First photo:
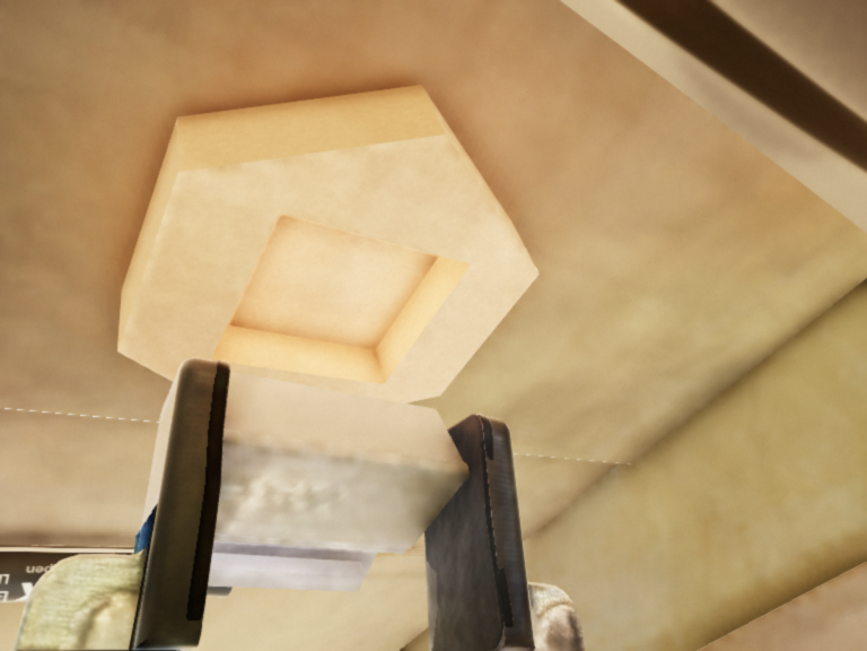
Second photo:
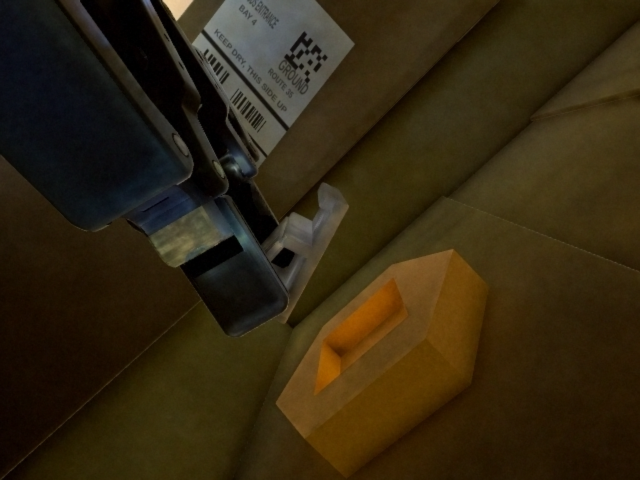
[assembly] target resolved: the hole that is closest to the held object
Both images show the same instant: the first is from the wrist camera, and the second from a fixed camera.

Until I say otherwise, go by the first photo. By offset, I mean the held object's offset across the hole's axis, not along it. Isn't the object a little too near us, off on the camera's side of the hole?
No
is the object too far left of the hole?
yes
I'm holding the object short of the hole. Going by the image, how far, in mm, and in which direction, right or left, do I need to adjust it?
14.6 mm, right
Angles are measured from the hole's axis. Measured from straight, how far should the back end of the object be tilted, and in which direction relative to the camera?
18.2°, away from the camera
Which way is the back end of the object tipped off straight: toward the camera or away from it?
The back end is tipped toward the camera.
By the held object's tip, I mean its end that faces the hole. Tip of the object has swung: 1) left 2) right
1
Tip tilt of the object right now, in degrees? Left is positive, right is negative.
+3.2°
